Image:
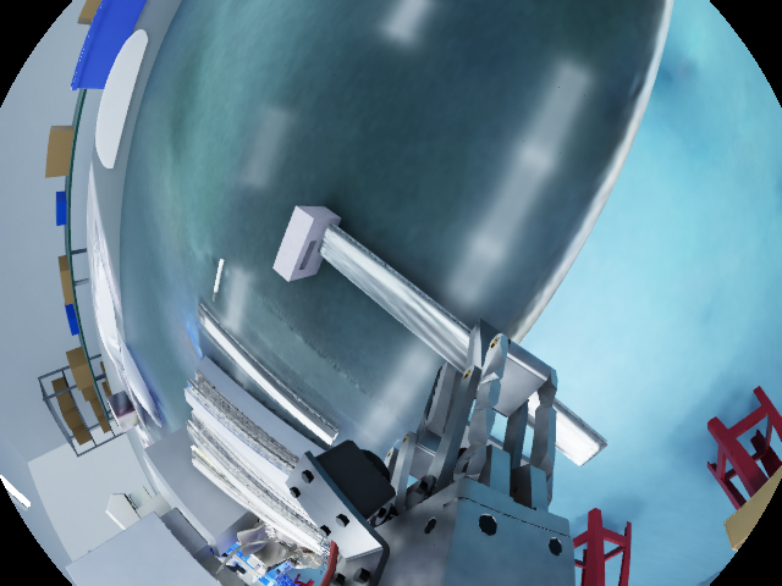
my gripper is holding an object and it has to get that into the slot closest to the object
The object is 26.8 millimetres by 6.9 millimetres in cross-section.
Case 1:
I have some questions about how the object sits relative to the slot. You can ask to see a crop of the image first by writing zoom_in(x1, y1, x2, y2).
zoom_in(280, 180, 440, 340)
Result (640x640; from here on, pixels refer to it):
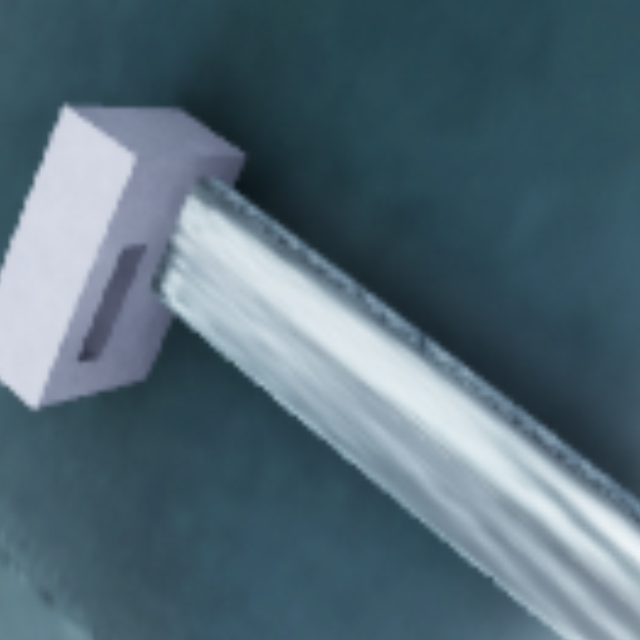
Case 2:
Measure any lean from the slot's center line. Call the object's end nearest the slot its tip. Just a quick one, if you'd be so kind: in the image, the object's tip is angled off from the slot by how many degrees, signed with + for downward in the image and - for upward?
-2°
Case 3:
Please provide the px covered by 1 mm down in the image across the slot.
4.9
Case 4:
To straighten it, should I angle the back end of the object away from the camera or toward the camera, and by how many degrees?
Away from the camera, 4 degrees
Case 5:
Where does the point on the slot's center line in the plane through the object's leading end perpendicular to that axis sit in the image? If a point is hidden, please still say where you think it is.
[119, 311]
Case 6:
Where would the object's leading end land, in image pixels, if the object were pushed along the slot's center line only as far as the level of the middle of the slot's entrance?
[173, 227]
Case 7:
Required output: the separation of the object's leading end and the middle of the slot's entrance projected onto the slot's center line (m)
0.0026
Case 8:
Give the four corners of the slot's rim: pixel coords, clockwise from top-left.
[122, 247], [148, 244], [100, 358], [74, 364]
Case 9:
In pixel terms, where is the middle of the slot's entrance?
[110, 304]
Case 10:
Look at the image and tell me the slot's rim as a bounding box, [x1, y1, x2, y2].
[74, 244, 148, 364]
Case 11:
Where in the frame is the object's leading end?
[182, 234]
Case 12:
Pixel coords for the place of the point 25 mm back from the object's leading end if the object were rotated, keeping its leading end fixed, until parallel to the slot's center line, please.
[272, 300]
